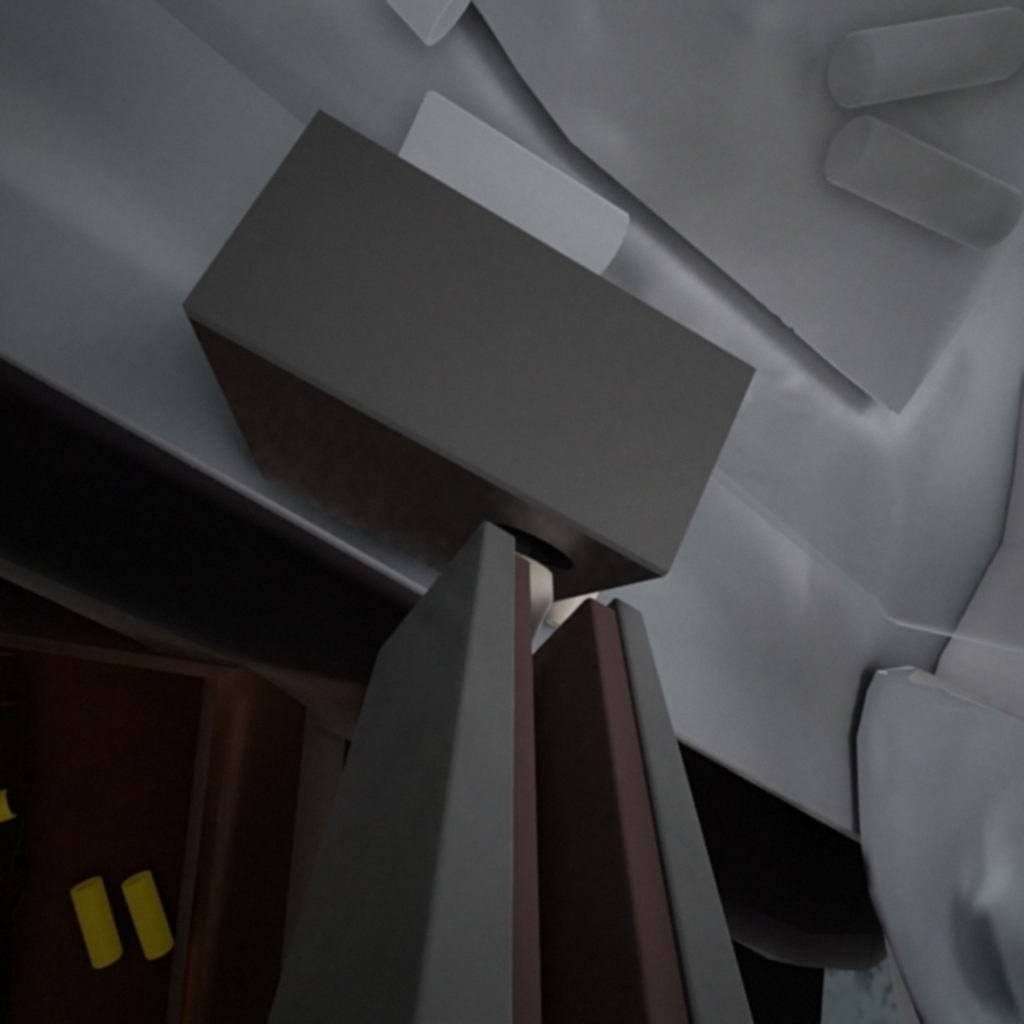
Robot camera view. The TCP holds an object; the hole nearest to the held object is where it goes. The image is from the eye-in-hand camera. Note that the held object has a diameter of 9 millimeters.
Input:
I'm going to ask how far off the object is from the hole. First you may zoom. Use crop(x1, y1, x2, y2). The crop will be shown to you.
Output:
crop(430, 430, 620, 620)
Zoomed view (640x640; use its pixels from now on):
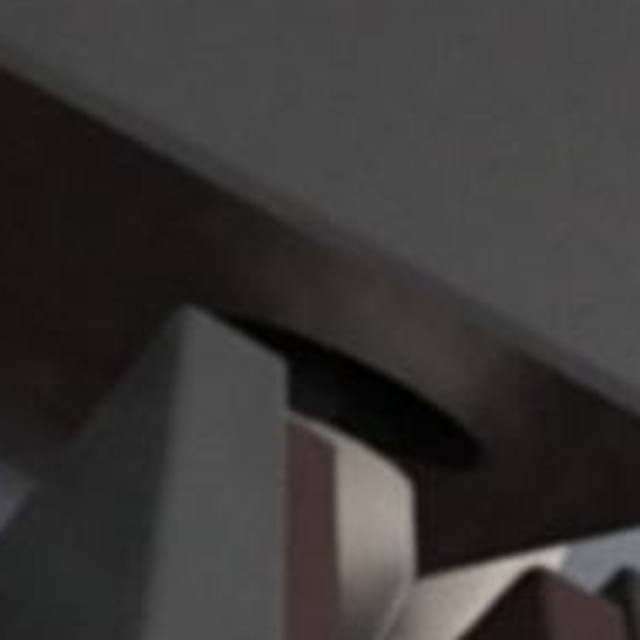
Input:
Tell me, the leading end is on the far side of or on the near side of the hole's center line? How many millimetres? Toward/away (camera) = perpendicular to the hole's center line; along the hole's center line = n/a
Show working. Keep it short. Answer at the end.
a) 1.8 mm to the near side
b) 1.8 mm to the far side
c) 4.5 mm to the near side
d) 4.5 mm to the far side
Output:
Leading end at (325, 436), hole at (341, 394)
Gap along the axis ≈ 2.0 mm
Pushed straight in, it lands at (350, 384)
Its miss has a component of 12.6 px to the near side
Scale that way ≈ 6.9 px/mm
Offset = 12.6 / 6.9 = 1.8 mm
Answer: a
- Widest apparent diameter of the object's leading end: 228 px
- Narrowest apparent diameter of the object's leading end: 51 px
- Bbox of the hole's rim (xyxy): [200, 314, 486, 471]
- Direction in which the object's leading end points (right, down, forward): [0.43, -0.86, 0.27]
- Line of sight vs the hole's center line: 77 deg
